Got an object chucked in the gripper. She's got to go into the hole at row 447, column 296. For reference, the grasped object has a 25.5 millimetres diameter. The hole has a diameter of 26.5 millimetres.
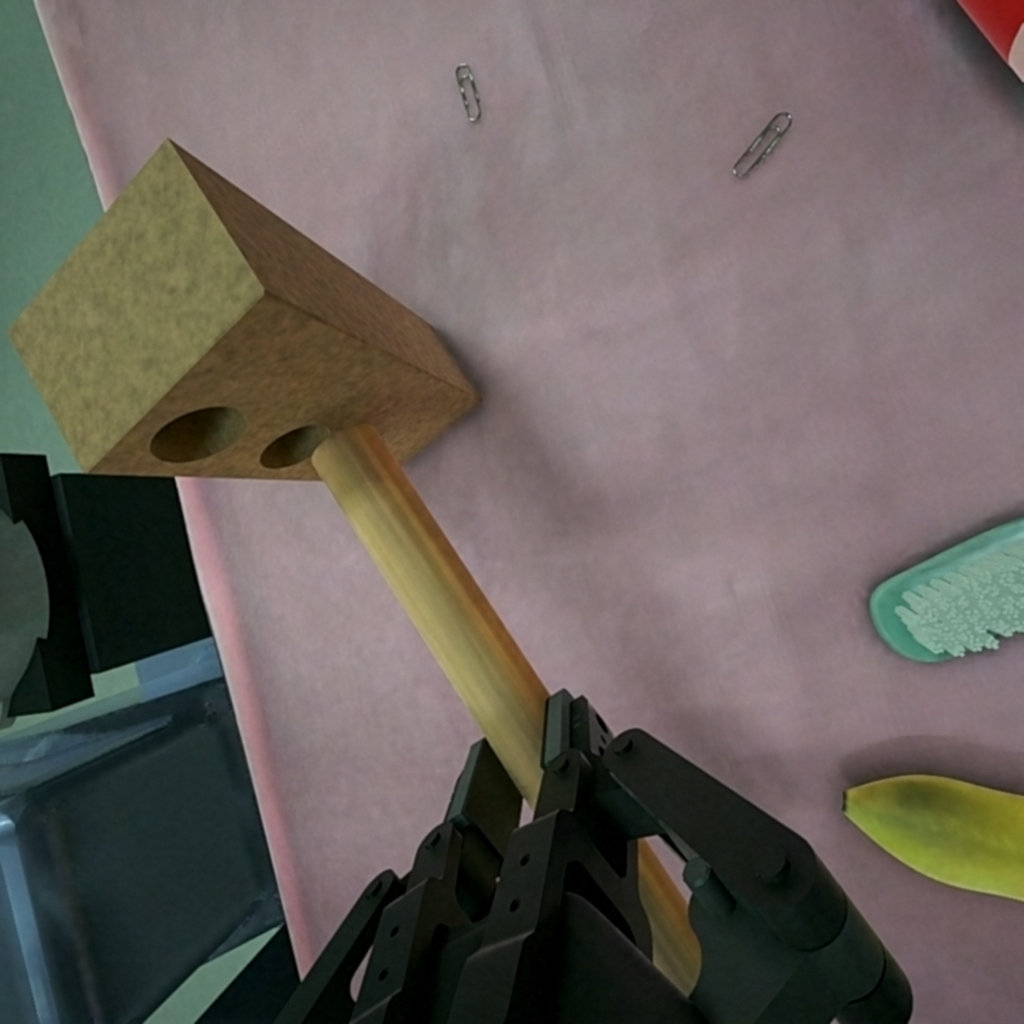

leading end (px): (343, 444)
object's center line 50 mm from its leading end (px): (417, 558)
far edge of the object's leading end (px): (349, 456)
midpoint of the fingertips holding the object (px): (534, 749)
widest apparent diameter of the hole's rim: 77 px
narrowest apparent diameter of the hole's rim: 32 px
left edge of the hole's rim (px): (261, 465)
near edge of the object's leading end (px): (336, 430)
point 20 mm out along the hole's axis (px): (324, 492)
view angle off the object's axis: 67 degrees
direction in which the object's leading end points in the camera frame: [-0.56, -0.82, 0.12]
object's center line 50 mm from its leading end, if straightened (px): (415, 559)
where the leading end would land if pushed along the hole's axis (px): (331, 425)
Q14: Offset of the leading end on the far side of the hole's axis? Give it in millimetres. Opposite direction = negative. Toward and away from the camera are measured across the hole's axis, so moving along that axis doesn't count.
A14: -2
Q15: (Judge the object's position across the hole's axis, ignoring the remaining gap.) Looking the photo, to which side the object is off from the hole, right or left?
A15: Right
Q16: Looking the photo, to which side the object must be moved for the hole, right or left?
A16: Left
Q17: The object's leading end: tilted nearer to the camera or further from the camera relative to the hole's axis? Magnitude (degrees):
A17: 0 degrees
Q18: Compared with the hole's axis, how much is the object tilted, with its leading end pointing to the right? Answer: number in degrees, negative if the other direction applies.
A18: -1
